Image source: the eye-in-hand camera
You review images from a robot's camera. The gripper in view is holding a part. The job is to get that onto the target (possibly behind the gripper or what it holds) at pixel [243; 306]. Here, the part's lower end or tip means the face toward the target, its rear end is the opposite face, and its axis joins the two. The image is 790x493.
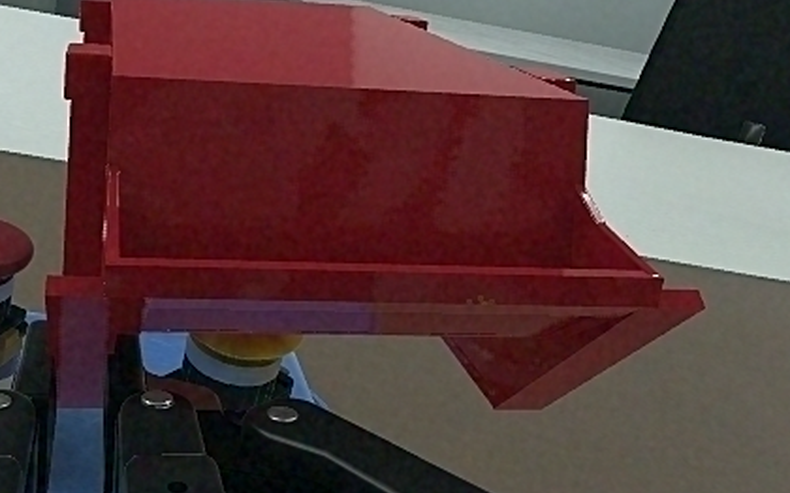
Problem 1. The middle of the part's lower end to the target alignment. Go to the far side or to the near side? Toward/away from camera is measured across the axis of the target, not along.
far side

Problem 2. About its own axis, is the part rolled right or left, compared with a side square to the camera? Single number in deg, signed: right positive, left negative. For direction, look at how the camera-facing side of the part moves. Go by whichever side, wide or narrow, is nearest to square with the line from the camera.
12
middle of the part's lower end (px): x=253, y=270
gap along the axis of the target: 13.7 mm
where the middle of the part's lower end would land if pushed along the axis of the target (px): x=243, y=310
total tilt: 7 degrees
